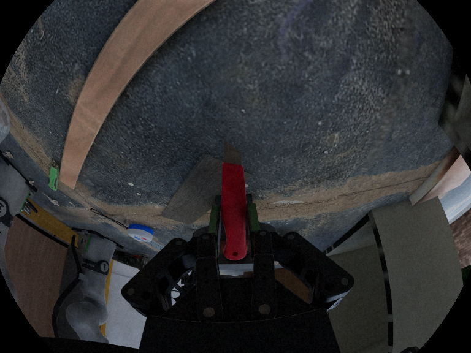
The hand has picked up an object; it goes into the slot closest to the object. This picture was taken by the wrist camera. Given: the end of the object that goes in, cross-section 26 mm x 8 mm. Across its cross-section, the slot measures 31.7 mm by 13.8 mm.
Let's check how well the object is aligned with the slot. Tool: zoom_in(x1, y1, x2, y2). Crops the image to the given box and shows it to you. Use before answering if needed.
zoom_in(180, 210, 300, 330)
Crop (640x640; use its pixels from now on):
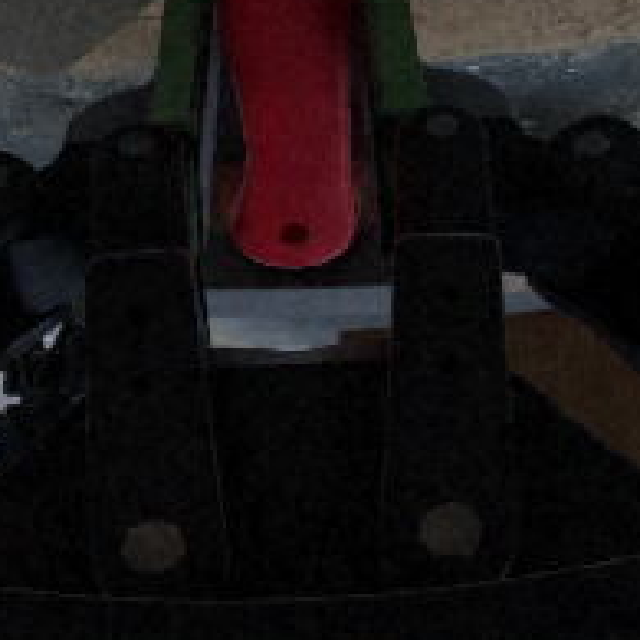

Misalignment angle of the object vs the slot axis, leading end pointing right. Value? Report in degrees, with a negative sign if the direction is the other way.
0

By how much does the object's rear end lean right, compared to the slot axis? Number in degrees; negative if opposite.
0

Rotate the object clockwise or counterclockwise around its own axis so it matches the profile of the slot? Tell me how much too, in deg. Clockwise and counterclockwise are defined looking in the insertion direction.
Clockwise, 1°

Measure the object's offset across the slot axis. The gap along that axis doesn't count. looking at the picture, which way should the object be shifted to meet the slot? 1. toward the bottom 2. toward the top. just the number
2

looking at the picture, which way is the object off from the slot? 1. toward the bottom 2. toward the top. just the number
1

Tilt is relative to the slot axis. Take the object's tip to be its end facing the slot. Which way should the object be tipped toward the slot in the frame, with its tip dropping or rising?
rising

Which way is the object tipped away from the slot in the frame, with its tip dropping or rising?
dropping

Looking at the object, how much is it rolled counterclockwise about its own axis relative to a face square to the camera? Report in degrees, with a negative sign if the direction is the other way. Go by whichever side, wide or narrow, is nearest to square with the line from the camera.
0
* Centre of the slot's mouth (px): (291, 196)
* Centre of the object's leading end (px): (294, 256)
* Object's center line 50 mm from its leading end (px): (287, 102)
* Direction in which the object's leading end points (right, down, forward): [0.02, 0.88, 0.47]
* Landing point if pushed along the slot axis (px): (294, 257)
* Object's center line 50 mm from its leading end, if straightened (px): (285, 202)
